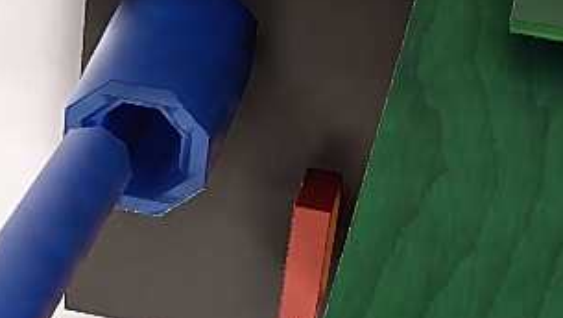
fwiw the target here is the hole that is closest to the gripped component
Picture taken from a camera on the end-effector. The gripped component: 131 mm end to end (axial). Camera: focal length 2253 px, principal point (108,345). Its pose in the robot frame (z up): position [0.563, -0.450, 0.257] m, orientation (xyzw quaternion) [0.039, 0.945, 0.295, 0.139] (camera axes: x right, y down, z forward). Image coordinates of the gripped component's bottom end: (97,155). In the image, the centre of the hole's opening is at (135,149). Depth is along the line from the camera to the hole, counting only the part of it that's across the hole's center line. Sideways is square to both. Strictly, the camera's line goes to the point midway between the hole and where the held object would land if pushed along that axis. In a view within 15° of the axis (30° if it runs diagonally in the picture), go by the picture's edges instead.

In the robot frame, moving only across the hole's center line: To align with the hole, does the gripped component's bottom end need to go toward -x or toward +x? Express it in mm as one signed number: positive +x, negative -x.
-2.1
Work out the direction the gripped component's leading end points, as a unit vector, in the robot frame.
[0.06, 0.18, -0.98]
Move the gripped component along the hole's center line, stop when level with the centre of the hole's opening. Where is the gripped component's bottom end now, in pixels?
(113,123)
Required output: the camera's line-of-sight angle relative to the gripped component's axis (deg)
23°
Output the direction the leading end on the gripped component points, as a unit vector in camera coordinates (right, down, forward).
[0.20, -0.41, 0.89]
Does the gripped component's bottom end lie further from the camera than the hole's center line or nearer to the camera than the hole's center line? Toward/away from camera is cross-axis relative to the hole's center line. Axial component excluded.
nearer
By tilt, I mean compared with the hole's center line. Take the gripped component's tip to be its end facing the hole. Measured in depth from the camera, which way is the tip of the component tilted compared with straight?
Away from the camera
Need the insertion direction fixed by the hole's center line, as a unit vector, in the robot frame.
[0.00, 0.00, -1.00]
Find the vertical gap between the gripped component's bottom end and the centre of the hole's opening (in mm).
7.8 mm
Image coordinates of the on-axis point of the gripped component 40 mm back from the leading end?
(15,286)
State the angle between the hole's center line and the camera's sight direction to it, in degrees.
33°
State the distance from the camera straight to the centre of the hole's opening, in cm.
27.2 cm
